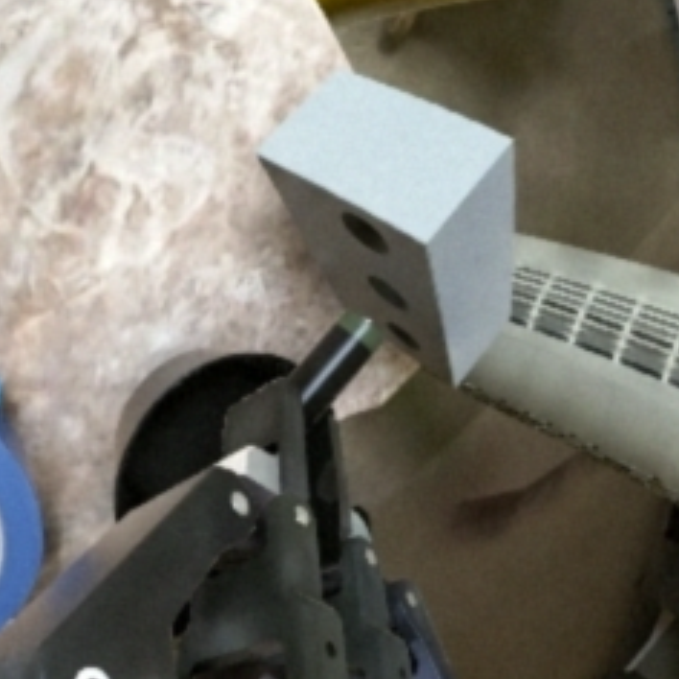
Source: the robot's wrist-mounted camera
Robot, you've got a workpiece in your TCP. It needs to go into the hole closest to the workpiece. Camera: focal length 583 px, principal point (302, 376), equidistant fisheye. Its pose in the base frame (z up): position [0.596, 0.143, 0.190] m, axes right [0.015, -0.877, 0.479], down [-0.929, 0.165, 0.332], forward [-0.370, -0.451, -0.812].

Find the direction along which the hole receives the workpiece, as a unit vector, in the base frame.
[0.69, -0.72, 0.00]

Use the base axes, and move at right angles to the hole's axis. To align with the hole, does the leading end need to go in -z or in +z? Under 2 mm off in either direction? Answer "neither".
-z

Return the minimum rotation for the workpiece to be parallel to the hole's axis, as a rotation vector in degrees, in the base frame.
[1, 1, -1]

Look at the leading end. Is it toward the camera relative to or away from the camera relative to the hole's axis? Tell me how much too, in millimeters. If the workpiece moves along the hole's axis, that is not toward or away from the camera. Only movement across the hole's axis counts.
Can't tell exactly from this view: somewhere between 12 mm toward and 2 mm away. A closer look or another angle would help.
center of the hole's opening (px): (387, 293)
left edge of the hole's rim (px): (367, 276)
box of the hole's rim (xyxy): [367, 275, 407, 310]
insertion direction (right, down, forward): [0.64, -0.76, 0.07]
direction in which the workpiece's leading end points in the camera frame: [0.64, -0.77, 0.03]
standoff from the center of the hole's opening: 12 mm
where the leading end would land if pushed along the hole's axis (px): (394, 289)
